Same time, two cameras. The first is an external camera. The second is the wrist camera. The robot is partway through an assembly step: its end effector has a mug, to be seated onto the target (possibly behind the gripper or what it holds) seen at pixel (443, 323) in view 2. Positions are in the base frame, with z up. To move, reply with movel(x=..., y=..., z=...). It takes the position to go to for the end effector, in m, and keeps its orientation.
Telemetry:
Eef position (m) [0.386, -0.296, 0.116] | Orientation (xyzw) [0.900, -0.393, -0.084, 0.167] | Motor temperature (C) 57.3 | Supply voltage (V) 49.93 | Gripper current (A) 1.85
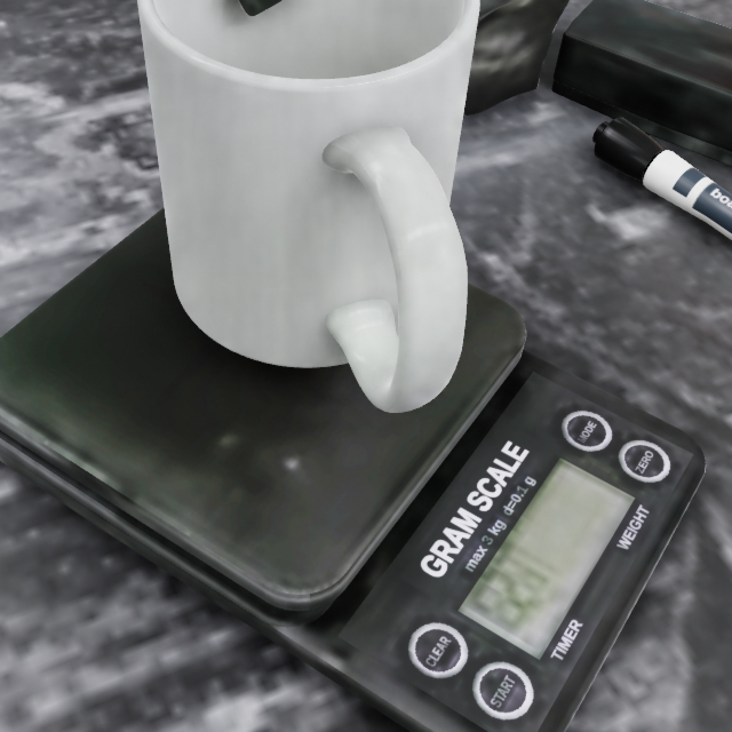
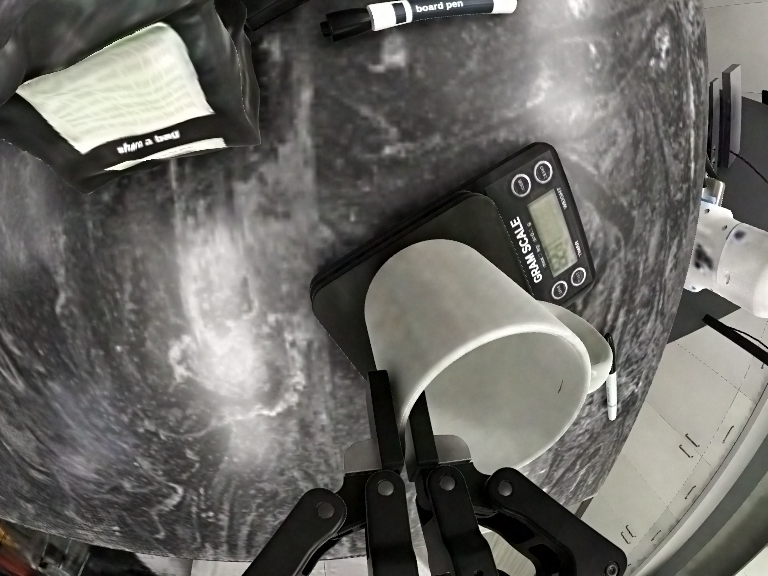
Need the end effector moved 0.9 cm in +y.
movel(x=0.386, y=-0.287, z=0.116)

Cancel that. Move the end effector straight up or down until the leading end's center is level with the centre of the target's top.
movel(x=0.386, y=-0.296, z=0.103)
